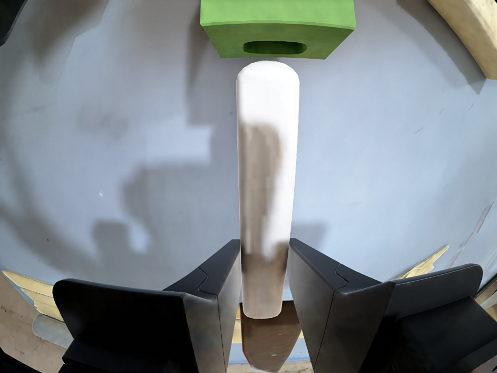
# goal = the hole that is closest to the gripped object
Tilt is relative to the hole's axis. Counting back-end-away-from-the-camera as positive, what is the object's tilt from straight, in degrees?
11.5 degrees
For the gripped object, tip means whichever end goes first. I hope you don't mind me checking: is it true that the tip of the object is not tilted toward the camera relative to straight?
No
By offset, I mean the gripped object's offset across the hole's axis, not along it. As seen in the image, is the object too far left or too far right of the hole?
Too far left
